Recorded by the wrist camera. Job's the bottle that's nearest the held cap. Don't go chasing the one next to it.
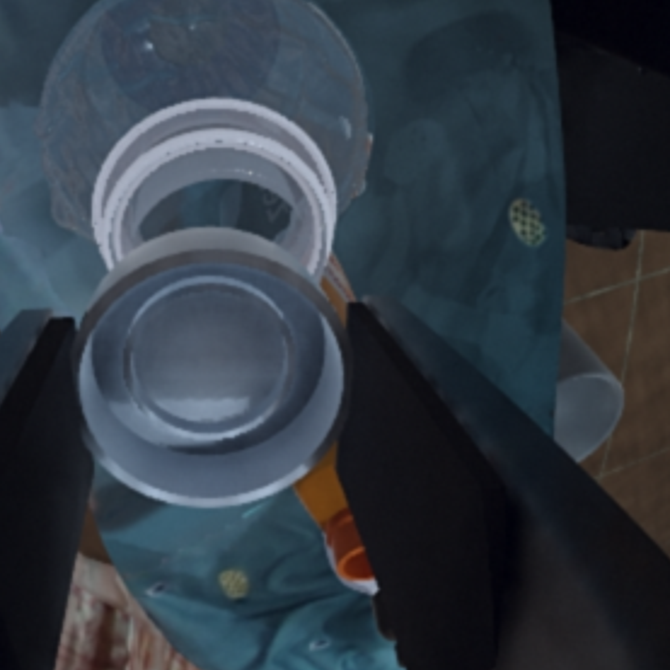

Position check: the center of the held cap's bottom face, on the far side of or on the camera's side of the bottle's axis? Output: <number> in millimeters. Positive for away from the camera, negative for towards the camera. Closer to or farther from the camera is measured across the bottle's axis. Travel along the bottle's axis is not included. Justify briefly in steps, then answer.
Leading end at [208, 350], bottle at [221, 263]
Gap along the axis ≈ 10.0 mm
Pushed straight on, it lands at [205, 308]
Its miss has a component of 42.7 px away from the camera
Scale that way ≈ 5.86 px/mm
Offset = 42.7 / 5.86 = 7.3 mm
Final answer: +7.3
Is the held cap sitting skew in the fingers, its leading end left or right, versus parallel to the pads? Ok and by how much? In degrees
0 degrees
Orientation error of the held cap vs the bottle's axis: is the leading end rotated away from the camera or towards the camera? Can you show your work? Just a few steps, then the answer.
If it were straight, the held cap would be seen about 38° from end-on
It's seen about 24° from end-on
Its back end leans 38 - 24 = 14° towards the camera, so its leading end points away from the camera
Final answer: away
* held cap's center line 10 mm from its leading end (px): [211, 384]
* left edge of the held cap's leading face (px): [83, 362]
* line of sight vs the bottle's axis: 30 degrees
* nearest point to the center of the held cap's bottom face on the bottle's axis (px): [226, 303]
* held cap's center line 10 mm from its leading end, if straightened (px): [212, 401]
